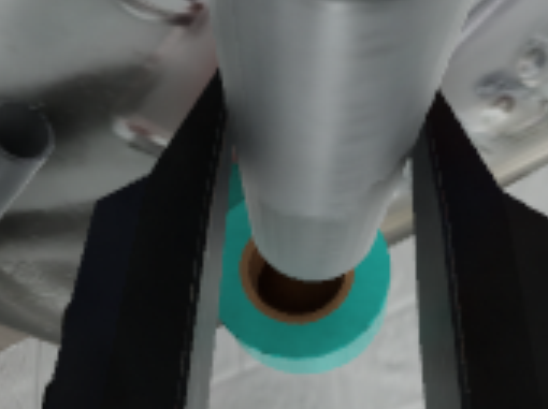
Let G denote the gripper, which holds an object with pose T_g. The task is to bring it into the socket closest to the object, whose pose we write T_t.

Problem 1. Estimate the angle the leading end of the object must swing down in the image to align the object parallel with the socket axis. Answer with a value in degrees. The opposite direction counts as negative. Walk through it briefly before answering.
Leading end at (313, 219)
50 mm back along its center line: (321, 146)
If it were straight, that would be at (297, 123)
The difference has a component of 21.6 px down in the image
At about 6.45 px/mm, that's 21.6 / 6.45 = 3.3 mm
Its tail end leans asin(3.3 / 50) = 4° that way, so its leading end points up in the image
Final answer: 4

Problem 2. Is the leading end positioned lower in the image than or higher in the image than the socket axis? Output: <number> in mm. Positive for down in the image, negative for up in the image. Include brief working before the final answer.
Leading end at (313, 219), socket at (296, 268)
Gap along the axis ≈ 68.0 mm
Pushed straight in, it lands at (325, 291)
Its miss has a component of 22.2 px down in the image
Scale that way ≈ 3.67 px/mm
Offset = 22.2 / 3.67 = 6.0 mm
Final answer: 6.0

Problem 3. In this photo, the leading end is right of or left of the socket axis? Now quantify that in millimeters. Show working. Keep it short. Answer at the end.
Leading end at (313, 219), socket at (296, 268)
Gap along the axis ≈ 68.0 mm
Pushed straight in, it lands at (325, 291)
Its miss has a component of 29.4 px right
Scale that way ≈ 3.88 px/mm
Offset = 29.4 / 3.88 = 7.6 mm
Final answer: Right, 7.6 mm
